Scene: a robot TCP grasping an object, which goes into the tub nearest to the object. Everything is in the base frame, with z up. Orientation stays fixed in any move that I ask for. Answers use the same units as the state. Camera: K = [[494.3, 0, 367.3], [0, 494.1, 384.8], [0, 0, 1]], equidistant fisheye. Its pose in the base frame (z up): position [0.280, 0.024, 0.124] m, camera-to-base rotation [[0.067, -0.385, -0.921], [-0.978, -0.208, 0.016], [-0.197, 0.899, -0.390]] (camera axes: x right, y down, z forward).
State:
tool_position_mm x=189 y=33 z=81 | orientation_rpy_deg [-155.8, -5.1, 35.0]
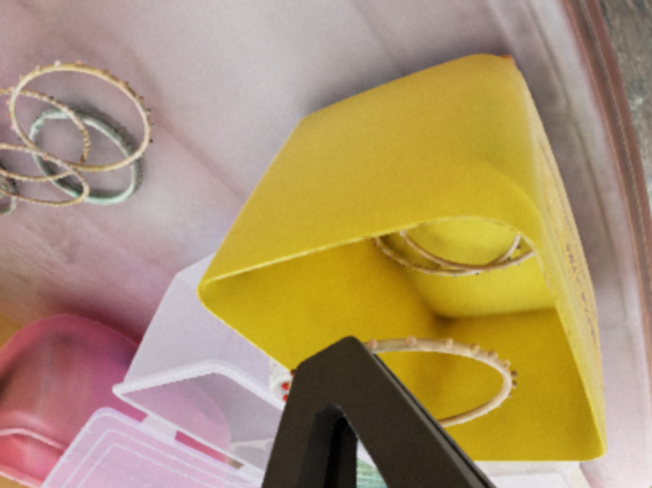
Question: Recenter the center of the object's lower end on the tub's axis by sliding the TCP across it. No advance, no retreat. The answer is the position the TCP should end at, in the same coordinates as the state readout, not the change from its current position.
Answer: x=176 y=21 z=81
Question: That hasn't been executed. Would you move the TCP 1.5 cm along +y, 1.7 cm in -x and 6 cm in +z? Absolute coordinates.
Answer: x=172 y=48 z=141
